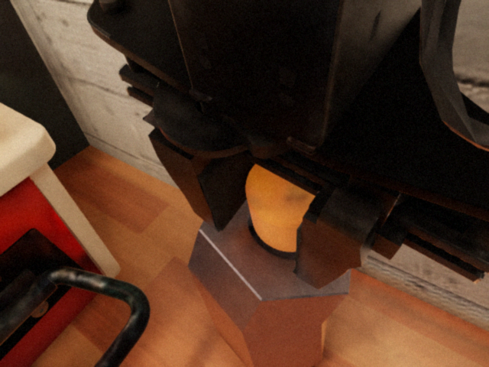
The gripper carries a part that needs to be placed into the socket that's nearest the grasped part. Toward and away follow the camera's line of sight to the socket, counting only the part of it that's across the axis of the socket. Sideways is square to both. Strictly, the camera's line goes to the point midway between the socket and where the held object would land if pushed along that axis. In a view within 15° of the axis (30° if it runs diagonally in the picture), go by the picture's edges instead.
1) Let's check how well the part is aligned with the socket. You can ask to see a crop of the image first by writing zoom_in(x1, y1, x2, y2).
zoom_in(220, 150, 360, 290)
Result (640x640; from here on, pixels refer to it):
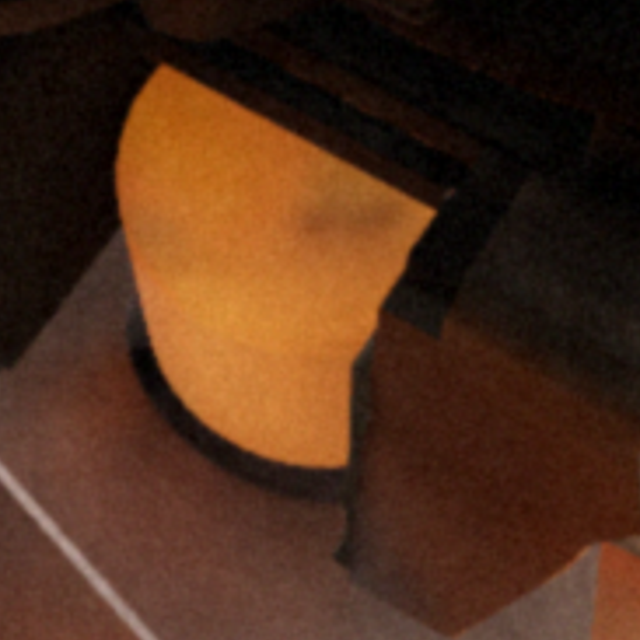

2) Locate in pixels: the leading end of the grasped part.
(318, 308)

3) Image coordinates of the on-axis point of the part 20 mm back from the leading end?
(316, 194)

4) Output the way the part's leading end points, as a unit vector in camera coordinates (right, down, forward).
[0.11, 0.47, 0.88]

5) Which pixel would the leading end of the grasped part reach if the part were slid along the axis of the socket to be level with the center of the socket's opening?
(292, 355)

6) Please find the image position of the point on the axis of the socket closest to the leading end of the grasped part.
(316, 310)

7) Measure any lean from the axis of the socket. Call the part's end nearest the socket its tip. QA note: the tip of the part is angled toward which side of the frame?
Right

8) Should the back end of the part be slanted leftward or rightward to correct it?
It should be slanted rightward.

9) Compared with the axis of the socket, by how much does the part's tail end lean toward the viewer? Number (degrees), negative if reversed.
25

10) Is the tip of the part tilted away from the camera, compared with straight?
Yes

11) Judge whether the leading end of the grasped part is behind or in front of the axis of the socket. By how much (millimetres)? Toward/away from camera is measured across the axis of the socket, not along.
Behind, 0.4 mm

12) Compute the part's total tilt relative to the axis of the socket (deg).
27°
